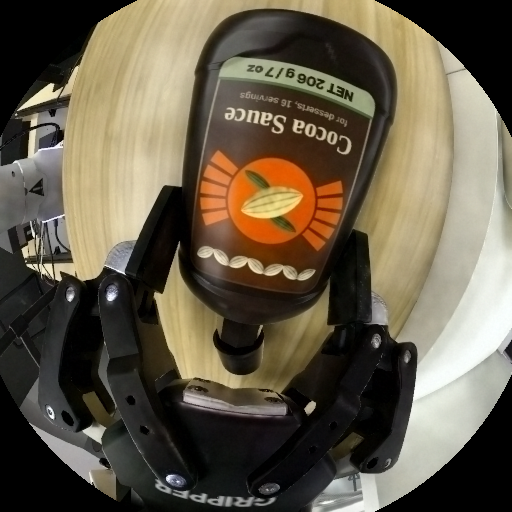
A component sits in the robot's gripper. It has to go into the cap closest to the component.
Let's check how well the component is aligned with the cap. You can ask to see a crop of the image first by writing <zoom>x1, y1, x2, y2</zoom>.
<zoom>120, 120, 360, 360</zoom>
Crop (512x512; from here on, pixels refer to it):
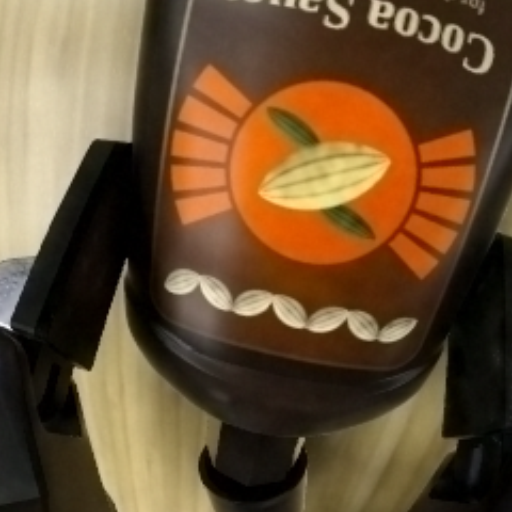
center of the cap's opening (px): (252, 459)
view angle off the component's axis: 39.9°
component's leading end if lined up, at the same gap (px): (250, 449)
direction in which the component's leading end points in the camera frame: [-0.21, 0.86, 0.46]
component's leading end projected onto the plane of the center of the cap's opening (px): (253, 459)
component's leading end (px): (252, 449)
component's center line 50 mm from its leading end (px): (290, 294)
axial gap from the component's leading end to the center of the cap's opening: 4 mm

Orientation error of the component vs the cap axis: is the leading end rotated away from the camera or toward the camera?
away

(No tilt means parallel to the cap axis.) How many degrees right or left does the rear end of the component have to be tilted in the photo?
13.8° left.

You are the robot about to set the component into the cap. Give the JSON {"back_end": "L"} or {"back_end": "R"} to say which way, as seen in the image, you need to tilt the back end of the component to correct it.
{"back_end": "L"}

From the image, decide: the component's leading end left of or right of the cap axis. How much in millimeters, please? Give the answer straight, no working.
0 mm
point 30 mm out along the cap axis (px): (240, 377)
